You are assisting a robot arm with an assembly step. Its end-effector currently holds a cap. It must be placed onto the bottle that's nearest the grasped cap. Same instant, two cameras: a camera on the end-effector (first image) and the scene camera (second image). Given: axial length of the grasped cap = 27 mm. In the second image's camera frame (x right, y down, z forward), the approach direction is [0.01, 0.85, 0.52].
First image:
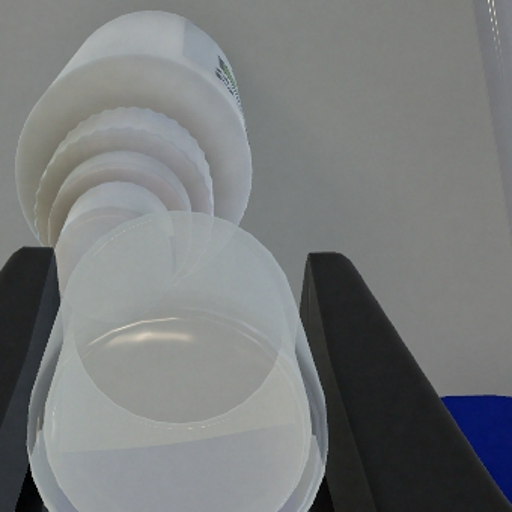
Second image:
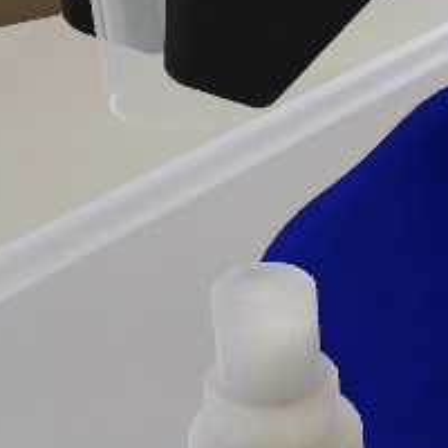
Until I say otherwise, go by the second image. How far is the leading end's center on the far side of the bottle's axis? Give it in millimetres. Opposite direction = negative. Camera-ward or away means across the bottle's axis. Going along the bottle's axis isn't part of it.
+5

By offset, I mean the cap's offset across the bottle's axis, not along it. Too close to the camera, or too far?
Too far.

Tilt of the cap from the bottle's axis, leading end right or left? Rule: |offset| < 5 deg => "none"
none

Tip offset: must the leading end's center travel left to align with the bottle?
No

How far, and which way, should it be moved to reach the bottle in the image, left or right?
6 mm right
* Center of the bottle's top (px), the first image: (111, 268)
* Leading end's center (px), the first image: (177, 323)
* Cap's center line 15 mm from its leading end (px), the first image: (177, 384)
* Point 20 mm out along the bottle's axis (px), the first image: (97, 330)
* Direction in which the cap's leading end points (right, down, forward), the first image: [0.05, -0.25, 0.97]
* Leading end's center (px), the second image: (196, 96)
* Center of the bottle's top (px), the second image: (263, 284)
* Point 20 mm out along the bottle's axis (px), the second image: (251, 142)
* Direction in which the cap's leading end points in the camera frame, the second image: [0.04, 0.85, 0.53]
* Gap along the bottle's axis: 24 mm
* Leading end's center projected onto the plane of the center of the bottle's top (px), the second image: (213, 268)
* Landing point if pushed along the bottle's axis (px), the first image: (180, 248)

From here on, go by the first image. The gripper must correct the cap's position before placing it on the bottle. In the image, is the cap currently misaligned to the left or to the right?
To the right

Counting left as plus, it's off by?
-7 mm

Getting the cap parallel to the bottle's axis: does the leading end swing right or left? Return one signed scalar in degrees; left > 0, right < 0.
0

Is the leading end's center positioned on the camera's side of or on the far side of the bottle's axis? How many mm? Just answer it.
3 mm to the camera's side

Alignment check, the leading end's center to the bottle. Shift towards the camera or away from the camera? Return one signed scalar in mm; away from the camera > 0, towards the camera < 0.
+3
